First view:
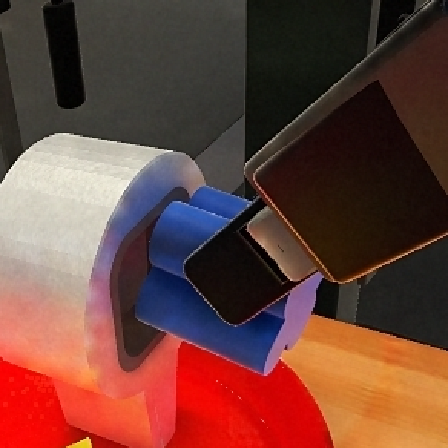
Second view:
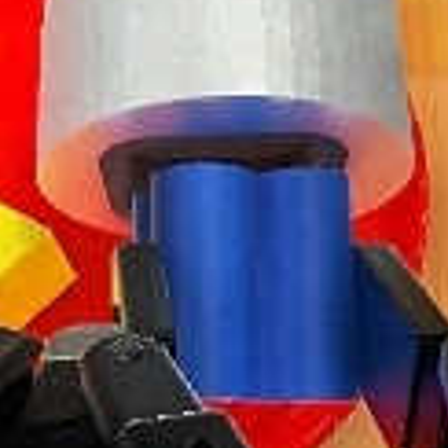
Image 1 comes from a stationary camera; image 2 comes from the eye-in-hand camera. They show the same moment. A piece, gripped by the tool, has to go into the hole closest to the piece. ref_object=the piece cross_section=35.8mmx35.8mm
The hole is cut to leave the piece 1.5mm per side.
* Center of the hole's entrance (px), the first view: [155, 280]
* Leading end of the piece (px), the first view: [172, 253]
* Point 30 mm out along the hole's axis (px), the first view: [251, 305]
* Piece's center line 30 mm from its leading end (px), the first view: [270, 292]
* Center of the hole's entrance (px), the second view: [221, 184]
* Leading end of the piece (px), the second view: [235, 188]
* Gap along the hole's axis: 4.7 mm
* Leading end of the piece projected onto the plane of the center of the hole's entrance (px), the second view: [235, 165]
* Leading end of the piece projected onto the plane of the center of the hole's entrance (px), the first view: [157, 249]
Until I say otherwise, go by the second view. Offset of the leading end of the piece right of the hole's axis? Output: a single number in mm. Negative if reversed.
2.8
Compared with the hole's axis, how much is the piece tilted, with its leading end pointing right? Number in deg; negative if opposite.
1
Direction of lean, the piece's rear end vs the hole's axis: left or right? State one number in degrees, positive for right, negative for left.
-1
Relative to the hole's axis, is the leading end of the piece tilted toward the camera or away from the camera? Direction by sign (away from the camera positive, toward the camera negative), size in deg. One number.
-9
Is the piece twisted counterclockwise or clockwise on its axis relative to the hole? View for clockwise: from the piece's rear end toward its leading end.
Clockwise
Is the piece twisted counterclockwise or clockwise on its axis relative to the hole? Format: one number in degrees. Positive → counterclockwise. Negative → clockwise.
-15
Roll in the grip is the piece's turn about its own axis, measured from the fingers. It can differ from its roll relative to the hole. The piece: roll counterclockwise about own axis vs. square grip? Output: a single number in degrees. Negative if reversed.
-8
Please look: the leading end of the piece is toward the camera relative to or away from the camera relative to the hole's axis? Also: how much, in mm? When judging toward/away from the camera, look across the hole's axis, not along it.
Toward, 9.1 mm
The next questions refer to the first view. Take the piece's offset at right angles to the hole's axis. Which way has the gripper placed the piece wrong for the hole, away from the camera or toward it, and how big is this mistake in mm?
Toward the camera, 3.7 mm.
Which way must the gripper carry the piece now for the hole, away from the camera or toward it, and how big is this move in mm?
Away from the camera, 3.7 mm.
